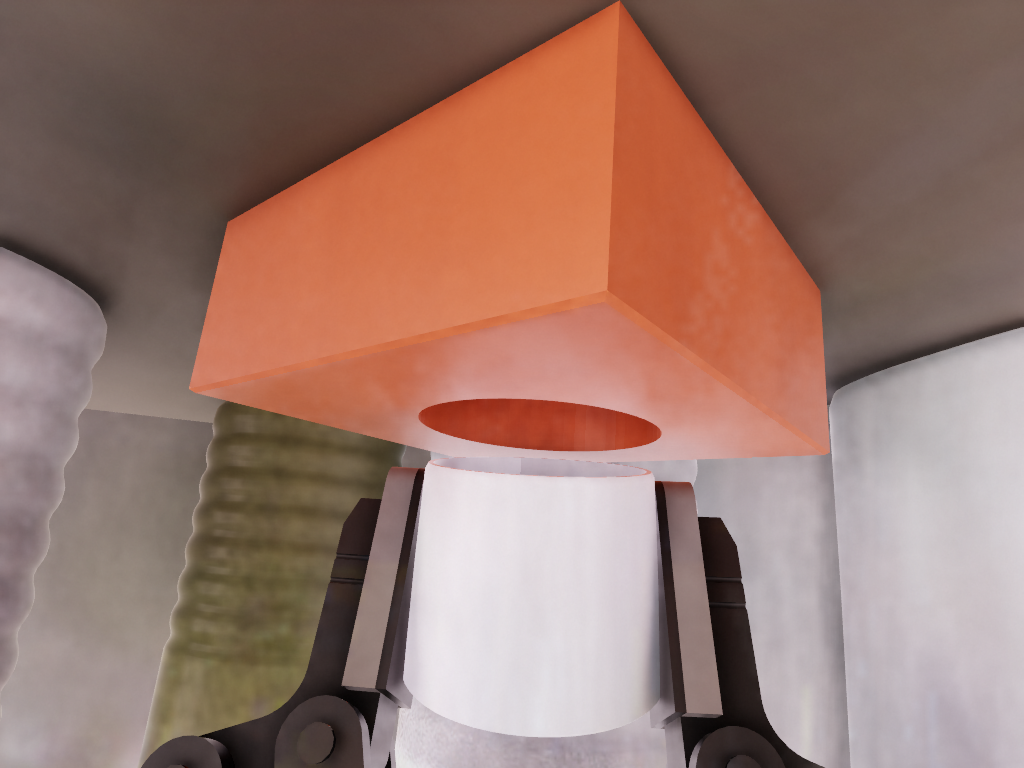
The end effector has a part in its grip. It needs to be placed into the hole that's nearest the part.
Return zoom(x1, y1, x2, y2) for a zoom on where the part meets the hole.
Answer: zoom(320, 278, 810, 768)
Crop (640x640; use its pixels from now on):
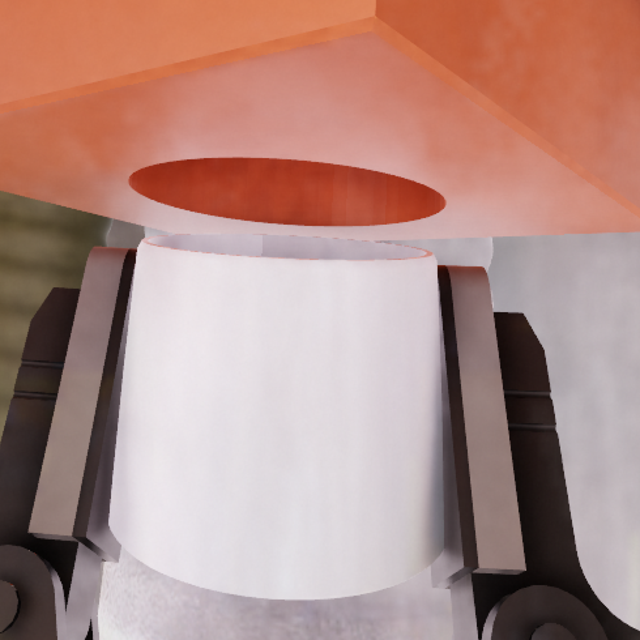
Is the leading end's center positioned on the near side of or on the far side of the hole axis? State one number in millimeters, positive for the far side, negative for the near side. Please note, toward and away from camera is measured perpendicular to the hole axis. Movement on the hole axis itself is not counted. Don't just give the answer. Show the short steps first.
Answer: Leading end at [285, 244], hole at [284, 197]
Gap along the axis ≈ 7.1 mm
Pushed straight in, it lands at [289, 192]
Its miss has a component of 5.4 px to the near side
Scale that way ≈ 1.47 px/mm
Offset = 5.4 / 1.47 = 3.7 mm
Answer: -3.7
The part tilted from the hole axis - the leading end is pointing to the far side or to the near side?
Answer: near side
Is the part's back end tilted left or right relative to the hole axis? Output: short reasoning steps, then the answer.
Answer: Leading end at [285, 244]
30 mm back along its center line: [277, 471]
If it were straight, that would be at [269, 484]
The difference has a component of 7.5 px right
At about 7.78 px/mm, that's 7.5 / 7.78 = 1.0 mm
Its back end leans asin(1.0 / 30) = 2° that way, so its leading end points left
Answer: right
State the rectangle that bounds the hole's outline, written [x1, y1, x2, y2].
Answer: [128, 157, 446, 226]
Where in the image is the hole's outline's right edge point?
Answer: [443, 209]
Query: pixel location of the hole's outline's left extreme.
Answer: [129, 186]
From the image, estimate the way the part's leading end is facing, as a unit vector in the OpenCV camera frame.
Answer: [0.04, -1.00, 0.05]
